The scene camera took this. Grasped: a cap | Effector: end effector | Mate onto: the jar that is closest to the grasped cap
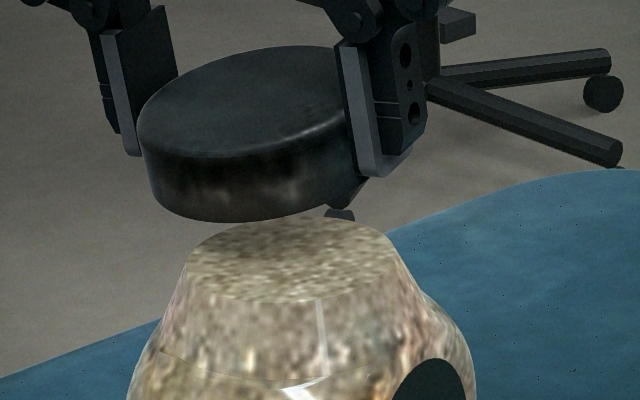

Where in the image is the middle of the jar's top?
(290, 257)
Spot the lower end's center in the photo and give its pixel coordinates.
(270, 161)
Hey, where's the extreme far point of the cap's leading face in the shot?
(265, 108)
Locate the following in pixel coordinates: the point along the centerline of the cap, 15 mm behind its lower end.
(259, 111)
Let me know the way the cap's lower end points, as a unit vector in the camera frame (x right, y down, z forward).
[0.18, 0.86, 0.47]
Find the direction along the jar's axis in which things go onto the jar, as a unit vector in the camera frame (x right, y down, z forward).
[0.06, 0.92, 0.38]
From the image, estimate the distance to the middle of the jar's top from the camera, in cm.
52.4 cm
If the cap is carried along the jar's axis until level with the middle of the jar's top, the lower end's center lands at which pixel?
(274, 215)
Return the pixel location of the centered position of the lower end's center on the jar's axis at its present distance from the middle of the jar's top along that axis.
(285, 200)
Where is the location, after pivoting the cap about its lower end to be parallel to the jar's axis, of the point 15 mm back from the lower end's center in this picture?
(266, 108)
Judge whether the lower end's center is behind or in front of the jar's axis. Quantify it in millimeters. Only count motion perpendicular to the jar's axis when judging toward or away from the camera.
behind, 28.5 mm
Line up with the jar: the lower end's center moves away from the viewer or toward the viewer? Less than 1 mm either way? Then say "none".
toward
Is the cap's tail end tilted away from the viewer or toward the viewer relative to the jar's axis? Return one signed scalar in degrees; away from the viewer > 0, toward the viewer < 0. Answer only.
-6
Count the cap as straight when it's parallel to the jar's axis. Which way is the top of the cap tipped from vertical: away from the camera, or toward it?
toward
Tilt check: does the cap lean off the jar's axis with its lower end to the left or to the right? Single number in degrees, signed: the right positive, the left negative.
7
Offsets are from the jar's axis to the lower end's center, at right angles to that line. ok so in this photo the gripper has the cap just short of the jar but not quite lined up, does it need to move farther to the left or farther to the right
farther to the right
